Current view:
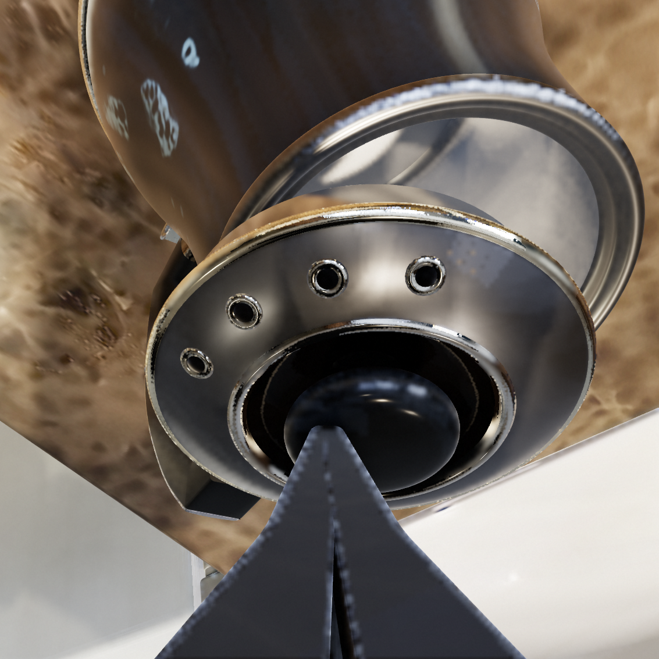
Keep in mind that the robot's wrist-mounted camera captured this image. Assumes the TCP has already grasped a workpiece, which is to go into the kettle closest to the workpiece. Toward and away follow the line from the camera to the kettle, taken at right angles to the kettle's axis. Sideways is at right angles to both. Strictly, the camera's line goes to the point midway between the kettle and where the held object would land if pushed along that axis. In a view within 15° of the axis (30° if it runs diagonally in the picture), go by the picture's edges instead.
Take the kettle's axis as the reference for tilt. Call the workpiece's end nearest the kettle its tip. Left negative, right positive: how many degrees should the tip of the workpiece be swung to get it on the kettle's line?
-10°

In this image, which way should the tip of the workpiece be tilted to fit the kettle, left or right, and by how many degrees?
Left, 10 degrees

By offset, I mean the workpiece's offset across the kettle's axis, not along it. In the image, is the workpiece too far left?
Yes

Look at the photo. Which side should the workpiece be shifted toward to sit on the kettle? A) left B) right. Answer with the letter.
B

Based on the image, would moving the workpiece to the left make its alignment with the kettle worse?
Yes
